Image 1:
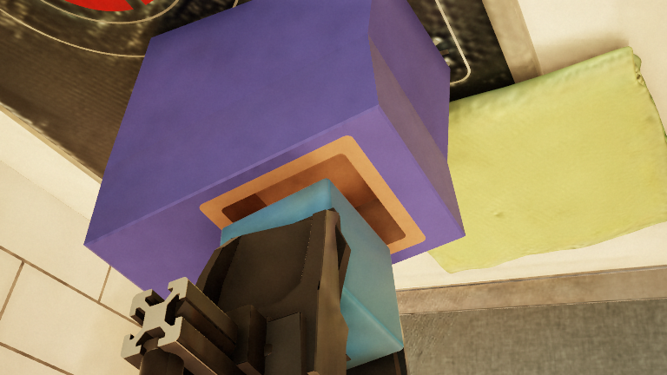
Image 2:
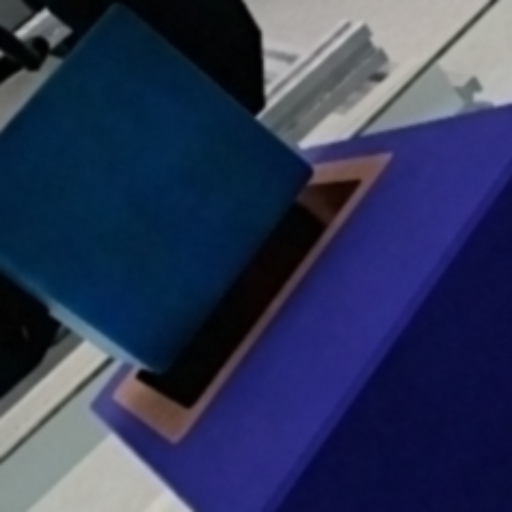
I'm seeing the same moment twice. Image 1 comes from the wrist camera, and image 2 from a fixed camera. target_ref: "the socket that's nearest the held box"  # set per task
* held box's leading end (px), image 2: (209, 270)
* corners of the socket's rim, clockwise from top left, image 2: (280, 188), (365, 177), (188, 413), (133, 377)
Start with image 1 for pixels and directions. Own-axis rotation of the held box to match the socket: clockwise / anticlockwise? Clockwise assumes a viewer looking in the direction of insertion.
clockwise
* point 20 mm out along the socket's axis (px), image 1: (318, 287)
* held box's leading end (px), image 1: (307, 237)
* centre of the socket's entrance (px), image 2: (241, 284)
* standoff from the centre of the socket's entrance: 4.8 mm
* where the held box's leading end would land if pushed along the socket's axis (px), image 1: (306, 223)
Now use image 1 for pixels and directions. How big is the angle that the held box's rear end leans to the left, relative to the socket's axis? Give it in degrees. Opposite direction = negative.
0
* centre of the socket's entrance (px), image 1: (315, 223)
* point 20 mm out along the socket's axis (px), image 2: (115, 186)
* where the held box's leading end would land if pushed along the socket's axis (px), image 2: (239, 292)
